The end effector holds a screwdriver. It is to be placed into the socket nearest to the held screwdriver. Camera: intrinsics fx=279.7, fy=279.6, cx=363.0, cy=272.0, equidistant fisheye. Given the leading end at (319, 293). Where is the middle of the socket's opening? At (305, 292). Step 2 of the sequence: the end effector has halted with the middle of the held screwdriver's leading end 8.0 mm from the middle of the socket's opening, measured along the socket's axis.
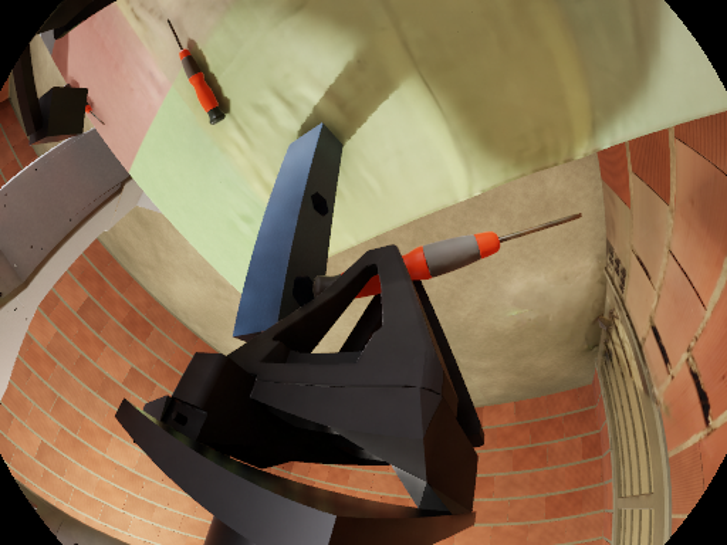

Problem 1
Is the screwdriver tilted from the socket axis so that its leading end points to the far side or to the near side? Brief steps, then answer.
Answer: If it were straight, the screwdriver would be seen about 50° from end-on
It's seen about 62° from end-on
Its back end leans 62 - 50 = 12° to the far side, so its leading end points to the near side
Answer: near side

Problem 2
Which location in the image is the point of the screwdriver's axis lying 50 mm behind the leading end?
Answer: (420, 263)

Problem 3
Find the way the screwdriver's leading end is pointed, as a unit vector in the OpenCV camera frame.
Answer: [-0.91, 0.28, 0.31]

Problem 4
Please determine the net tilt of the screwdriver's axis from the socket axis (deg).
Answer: 12°
